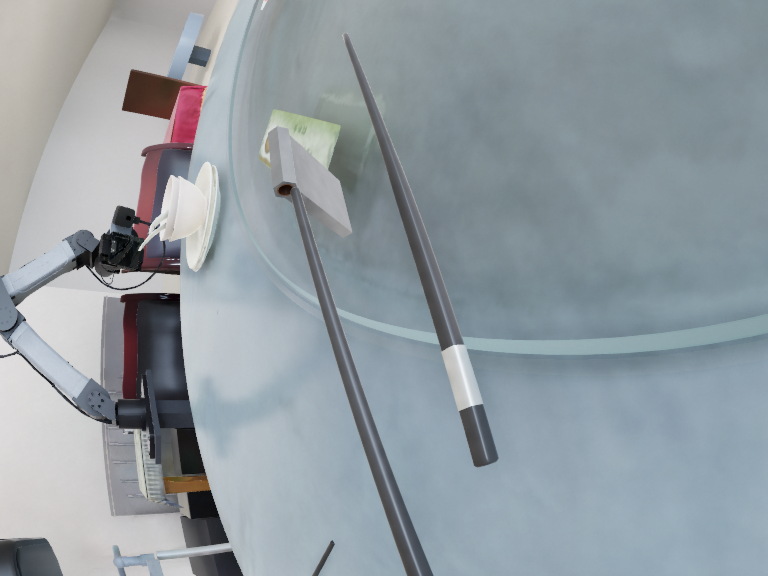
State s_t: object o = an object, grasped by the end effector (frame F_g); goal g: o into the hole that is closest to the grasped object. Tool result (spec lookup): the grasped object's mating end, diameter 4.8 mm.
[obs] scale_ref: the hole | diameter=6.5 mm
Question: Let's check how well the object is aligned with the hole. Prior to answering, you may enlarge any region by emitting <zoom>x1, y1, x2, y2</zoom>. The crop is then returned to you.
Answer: <zoom>240, 170, 340, 270</zoom>
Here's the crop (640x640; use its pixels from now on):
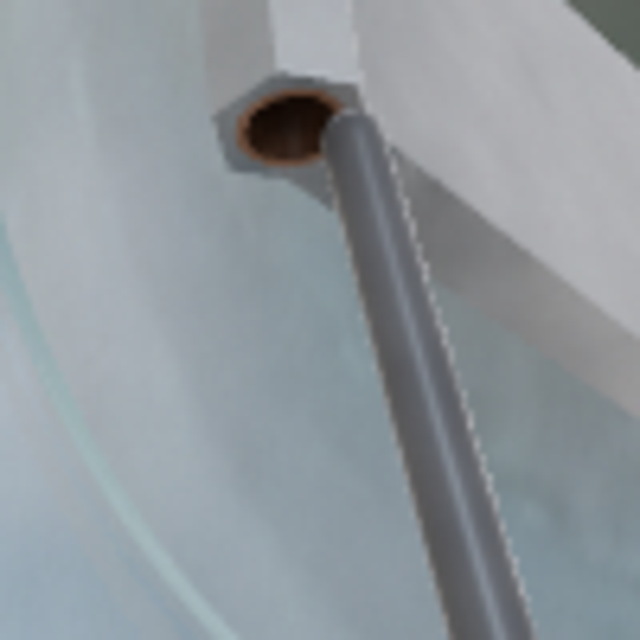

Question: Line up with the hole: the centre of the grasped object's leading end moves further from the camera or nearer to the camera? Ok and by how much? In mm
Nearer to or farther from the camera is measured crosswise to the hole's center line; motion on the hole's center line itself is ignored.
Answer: 1 mm further

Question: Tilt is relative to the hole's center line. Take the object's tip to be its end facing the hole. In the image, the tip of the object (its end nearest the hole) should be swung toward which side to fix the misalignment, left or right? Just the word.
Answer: right

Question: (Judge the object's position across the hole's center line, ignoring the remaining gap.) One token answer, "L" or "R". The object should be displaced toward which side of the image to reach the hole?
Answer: L

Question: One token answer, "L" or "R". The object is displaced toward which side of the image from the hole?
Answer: R
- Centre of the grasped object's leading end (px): [348, 124]
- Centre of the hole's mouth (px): [292, 128]
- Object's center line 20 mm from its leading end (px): [409, 346]
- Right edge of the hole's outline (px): [340, 121]
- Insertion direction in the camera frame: [-0.24, -0.87, 0.43]
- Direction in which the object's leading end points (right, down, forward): [-0.32, -0.84, 0.44]
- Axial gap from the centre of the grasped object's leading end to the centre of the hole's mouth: 1 mm
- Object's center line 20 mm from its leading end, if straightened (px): [384, 357]
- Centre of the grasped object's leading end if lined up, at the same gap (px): [294, 141]
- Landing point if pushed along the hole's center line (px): [346, 111]
